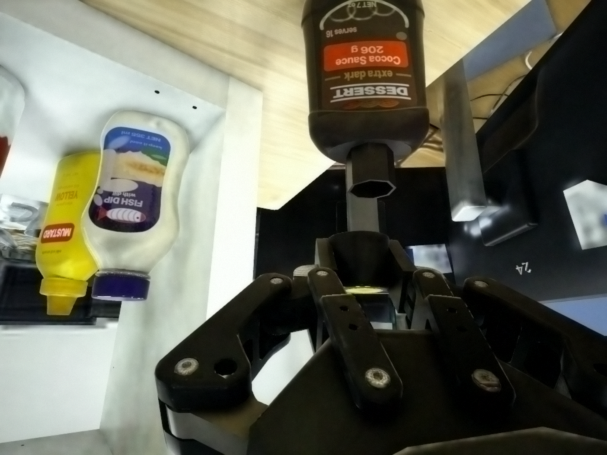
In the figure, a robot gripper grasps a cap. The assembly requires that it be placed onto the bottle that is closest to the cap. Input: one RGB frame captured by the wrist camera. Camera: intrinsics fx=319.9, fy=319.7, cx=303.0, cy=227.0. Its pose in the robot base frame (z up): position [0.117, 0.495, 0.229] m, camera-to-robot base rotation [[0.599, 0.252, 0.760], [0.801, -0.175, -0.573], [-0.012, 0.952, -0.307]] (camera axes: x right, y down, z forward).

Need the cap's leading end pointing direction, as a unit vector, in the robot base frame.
[0.01, -0.01, -1.00]
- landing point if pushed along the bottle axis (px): [355, 189]
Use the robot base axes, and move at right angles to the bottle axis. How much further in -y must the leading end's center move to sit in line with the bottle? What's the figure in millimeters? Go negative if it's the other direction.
-7.0
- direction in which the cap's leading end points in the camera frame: [0.01, -0.95, 0.31]
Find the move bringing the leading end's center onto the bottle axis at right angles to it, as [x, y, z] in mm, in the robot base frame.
[5.4, 7.0, 0.0]
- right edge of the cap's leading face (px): [389, 238]
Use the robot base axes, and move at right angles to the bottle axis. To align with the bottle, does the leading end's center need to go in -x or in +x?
+x
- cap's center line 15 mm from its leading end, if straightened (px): [358, 267]
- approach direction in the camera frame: [0.01, -0.95, 0.31]
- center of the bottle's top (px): [371, 189]
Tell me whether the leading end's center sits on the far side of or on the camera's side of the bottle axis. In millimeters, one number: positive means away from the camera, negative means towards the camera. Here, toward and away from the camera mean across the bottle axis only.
-1.9
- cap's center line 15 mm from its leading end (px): [358, 267]
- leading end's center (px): [357, 239]
